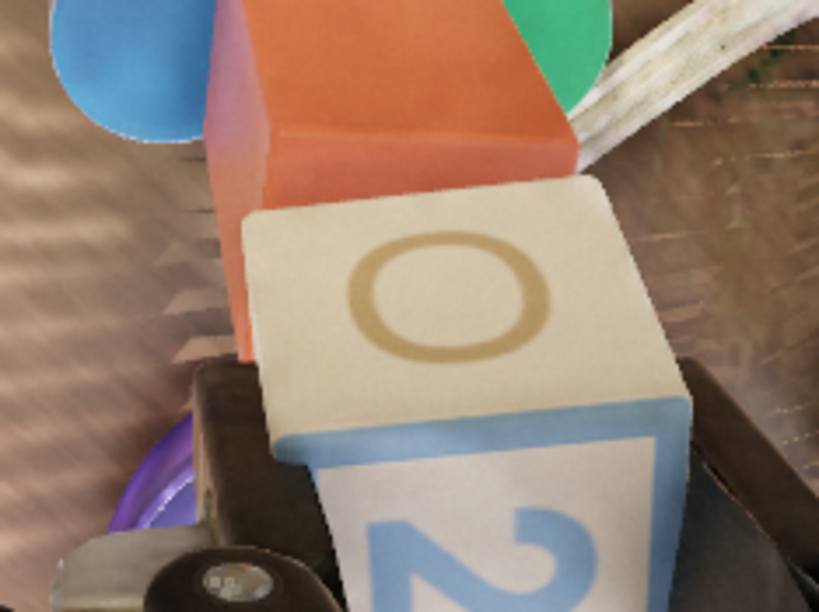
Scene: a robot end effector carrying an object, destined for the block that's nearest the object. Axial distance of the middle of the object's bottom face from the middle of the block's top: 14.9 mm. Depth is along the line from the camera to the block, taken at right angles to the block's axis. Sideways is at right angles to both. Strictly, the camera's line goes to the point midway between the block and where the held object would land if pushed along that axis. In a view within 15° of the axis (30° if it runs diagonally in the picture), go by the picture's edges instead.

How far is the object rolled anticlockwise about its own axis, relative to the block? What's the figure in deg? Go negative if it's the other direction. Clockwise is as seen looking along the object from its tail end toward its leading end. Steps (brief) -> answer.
Across its leading end, its midline runs from [253, 344] to [595, 309]
Matched to the block, that would run from [253, 319] to [592, 334]
So it's rolled about 11° anticlockwise
Final answer: 11
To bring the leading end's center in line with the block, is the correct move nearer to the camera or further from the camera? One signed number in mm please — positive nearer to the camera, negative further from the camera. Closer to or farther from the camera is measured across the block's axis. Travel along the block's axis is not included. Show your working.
Leading end at [423, 327], block at [407, 270]
Gap along the axis ≈ 14.9 mm
Pushed straight on, it lands at [397, 246]
Its miss has a component of 25.9 px nearer to the camera
Scale that way ≈ 8.9 px/mm
Offset = 25.9 / 8.9 = 2.9 mm
Final answer: -2.9
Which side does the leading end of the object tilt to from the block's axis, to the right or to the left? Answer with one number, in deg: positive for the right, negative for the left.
2
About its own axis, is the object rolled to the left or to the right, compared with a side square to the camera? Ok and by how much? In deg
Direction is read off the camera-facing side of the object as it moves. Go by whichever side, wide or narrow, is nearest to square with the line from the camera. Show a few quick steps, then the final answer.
Across its leading end, its midline runs from [253, 344] to [595, 309]
Square to the camera, that would run from [257, 365] to [594, 287]
So it's rolled about 9° to the right
Final answer: right, 9 deg
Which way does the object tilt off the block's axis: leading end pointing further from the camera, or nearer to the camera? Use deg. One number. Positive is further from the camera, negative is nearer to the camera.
-6
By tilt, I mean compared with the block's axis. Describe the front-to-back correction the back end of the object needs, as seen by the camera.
Leaning toward the camera
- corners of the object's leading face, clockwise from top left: [239, 207], [599, 167], [592, 437], [265, 469]
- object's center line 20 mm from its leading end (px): [461, 478]
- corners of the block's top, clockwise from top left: [271, 124], [587, 140], [533, 406], [240, 391]
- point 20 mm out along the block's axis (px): [444, 382]
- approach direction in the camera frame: [0.02, -0.46, 0.89]
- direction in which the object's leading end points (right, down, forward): [0.02, -0.56, 0.83]
